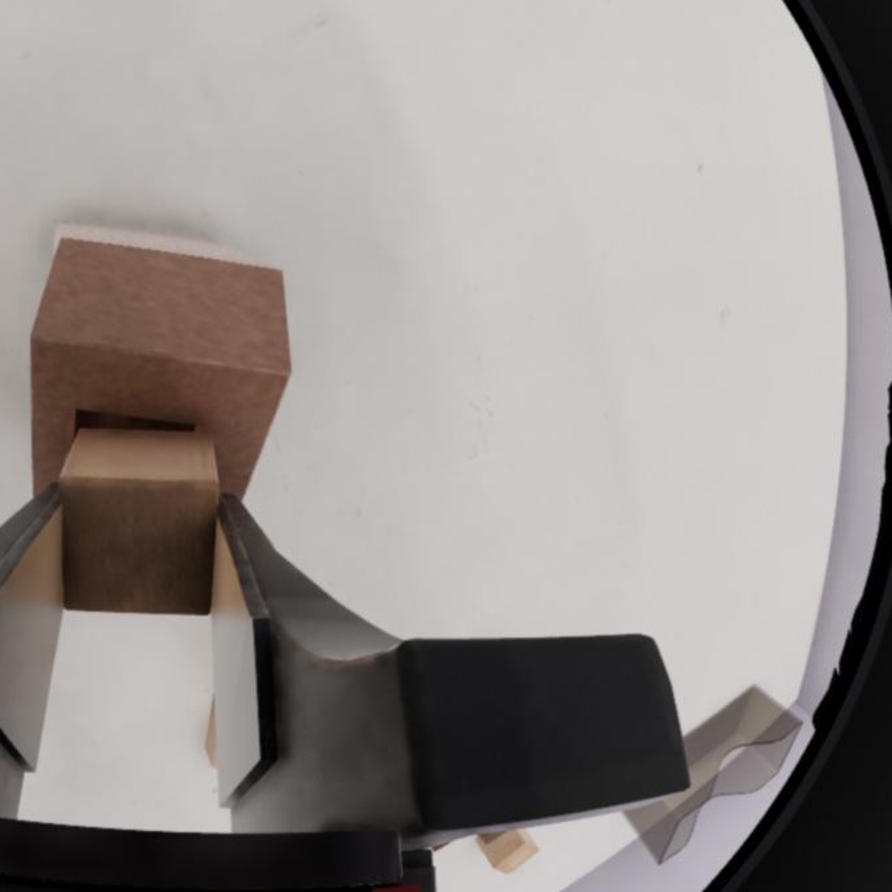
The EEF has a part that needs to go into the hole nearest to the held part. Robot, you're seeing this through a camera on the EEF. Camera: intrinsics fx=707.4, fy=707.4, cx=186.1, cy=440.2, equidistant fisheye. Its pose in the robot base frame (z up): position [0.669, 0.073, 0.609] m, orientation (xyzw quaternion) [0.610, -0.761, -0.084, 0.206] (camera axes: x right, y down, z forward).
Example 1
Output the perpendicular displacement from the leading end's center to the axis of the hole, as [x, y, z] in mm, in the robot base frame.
[0.8, 3.6, -0.9]
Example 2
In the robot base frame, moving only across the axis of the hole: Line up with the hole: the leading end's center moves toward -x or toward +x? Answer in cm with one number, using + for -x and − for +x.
-0.1
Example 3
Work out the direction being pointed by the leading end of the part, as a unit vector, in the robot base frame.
[-0.10, -0.18, -0.98]
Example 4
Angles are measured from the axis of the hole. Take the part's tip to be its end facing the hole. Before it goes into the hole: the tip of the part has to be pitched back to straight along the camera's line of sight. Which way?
Toward the lens
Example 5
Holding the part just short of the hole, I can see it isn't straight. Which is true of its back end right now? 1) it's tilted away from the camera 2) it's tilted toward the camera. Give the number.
2
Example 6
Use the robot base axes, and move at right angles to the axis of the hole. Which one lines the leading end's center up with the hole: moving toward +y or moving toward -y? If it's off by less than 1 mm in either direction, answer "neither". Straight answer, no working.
+y
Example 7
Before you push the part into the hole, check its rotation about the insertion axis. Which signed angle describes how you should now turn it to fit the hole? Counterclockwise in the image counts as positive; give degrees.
-7°
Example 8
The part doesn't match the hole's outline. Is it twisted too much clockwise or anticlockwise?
anticlockwise
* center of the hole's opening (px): (131, 460)
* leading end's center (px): (143, 490)
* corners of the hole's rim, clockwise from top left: (67, 407), (207, 426), (186, 504), (64, 488)
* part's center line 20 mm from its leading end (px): (139, 527)
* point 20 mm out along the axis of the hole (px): (123, 529)
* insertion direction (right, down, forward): [0.04, -0.77, 0.64]
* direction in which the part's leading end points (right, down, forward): [-0.01, -0.33, 0.94]
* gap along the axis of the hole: 0.9 cm
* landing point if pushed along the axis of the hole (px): (146, 460)
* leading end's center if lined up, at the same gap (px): (127, 489)
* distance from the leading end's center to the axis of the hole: 0.4 cm
